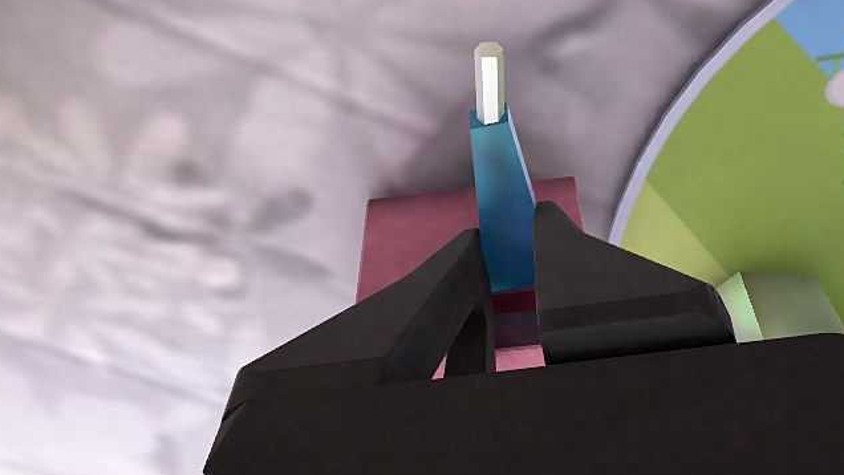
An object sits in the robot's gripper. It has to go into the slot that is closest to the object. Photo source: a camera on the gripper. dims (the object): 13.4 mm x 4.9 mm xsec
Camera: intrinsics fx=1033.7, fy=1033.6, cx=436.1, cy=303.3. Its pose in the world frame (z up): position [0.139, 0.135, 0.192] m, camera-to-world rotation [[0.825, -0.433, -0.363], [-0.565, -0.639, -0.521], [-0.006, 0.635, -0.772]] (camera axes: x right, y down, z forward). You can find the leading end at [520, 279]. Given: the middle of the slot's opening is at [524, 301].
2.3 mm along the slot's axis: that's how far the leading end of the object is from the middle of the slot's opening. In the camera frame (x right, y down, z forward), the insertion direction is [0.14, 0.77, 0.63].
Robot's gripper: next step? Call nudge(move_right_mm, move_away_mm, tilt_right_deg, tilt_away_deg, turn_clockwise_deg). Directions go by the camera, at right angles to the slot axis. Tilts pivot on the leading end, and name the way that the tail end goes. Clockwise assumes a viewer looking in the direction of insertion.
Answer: nudge(0.3, -3.8, 2, 9, -1)
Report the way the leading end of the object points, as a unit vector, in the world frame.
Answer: [-0.40, -0.90, -0.16]
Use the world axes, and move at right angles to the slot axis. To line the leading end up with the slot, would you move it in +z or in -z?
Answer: +z
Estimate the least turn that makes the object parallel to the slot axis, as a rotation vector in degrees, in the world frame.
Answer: [-8, 4, -2]
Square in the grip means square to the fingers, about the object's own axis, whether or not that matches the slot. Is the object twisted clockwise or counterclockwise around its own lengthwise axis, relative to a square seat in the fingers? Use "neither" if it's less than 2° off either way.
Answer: neither
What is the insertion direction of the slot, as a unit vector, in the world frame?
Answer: [-0.44, -0.90, 0.00]
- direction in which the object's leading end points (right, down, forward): [0.18, 0.65, 0.74]
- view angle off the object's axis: 42°
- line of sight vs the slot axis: 51°
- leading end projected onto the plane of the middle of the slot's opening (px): [521, 288]
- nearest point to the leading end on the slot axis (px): [523, 291]
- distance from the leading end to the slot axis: 4 mm
